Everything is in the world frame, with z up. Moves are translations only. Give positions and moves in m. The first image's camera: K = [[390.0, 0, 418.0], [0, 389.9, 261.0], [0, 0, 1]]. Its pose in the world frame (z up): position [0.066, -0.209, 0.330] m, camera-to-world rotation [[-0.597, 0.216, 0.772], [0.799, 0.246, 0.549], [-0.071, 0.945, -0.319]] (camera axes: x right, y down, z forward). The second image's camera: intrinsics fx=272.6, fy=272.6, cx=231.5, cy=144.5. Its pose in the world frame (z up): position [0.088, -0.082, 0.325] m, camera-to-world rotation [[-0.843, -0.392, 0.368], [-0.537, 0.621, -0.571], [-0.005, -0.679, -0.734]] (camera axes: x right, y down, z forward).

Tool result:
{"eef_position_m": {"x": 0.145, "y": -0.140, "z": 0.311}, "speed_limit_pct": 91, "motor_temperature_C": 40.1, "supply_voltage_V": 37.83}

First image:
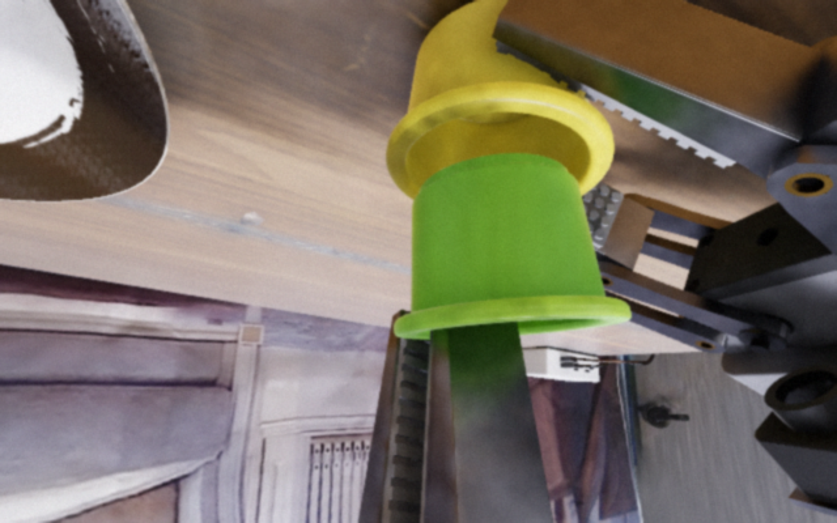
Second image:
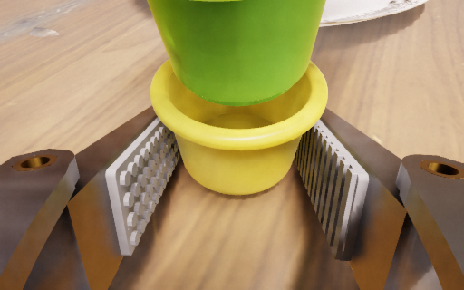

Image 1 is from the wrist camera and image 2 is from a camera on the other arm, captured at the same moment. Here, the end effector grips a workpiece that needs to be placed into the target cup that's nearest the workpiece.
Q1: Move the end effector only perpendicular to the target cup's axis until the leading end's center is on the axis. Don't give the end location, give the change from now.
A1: {"x": 0.000, "y": 0.001, "z": 0.000}
